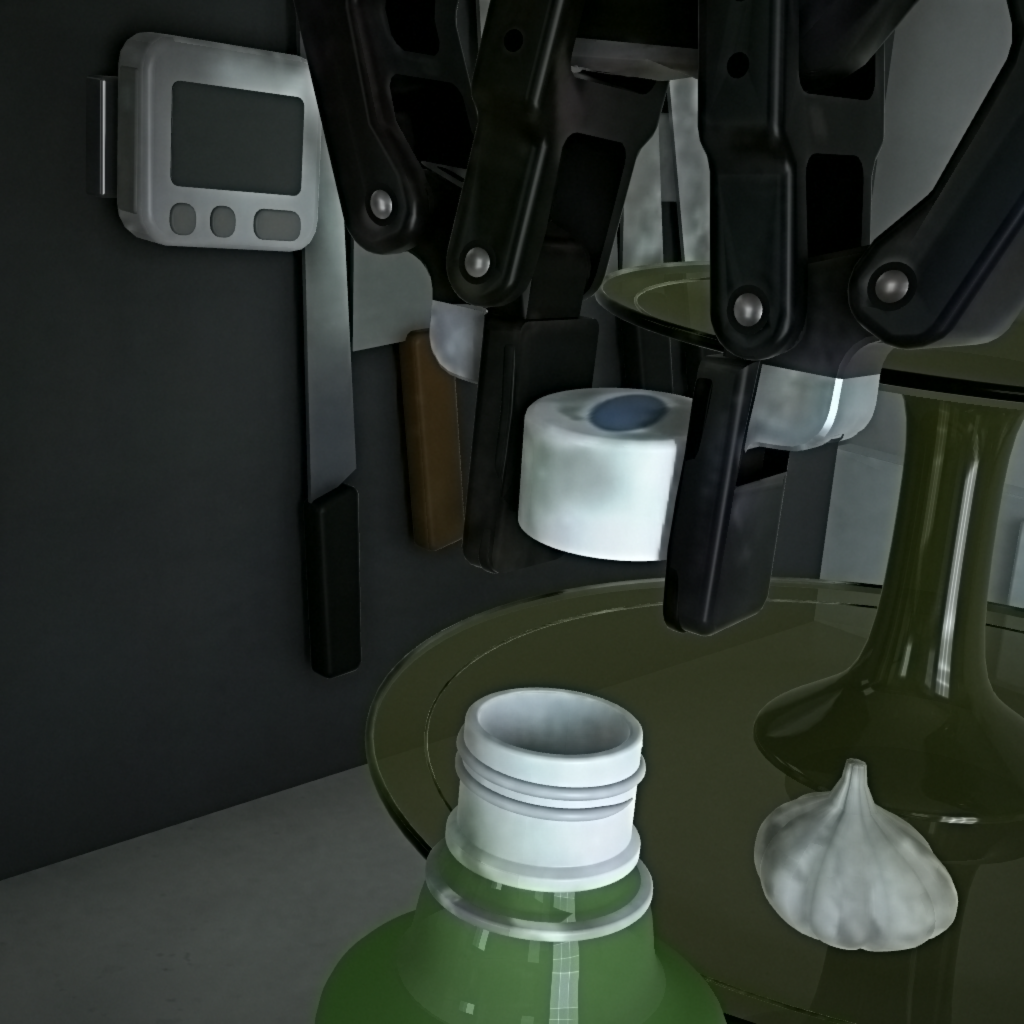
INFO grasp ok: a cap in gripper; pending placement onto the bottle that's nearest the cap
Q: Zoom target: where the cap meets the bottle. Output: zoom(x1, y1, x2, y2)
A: zoom(300, 300, 810, 810)
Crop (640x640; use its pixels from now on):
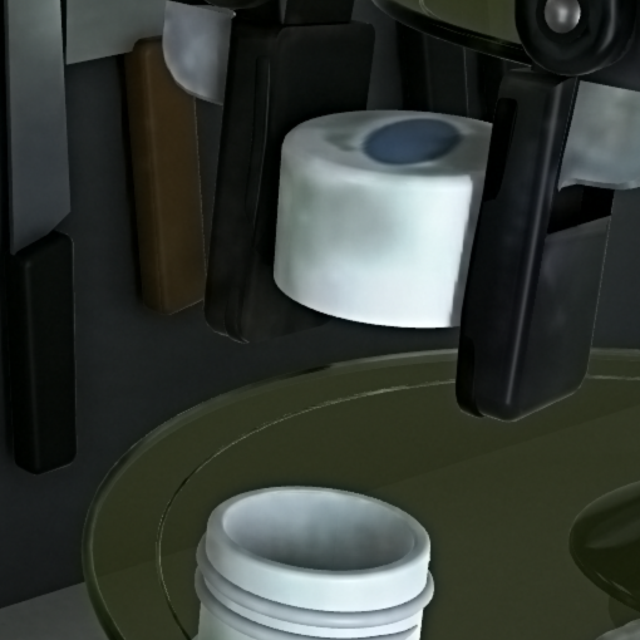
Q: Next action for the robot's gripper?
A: Swing the cap's top 4° away from the viewer, pivoting on its lower end. Shift the cap 7 mm to the left and 10 mm toward the viewer. Then guide it straight on.
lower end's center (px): (402, 281)
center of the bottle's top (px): (319, 527)
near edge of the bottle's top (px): (313, 574)
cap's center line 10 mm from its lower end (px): (408, 199)
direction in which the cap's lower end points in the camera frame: [-0.04, 0.94, 0.33]
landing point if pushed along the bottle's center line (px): (380, 499)
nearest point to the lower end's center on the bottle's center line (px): (340, 301)
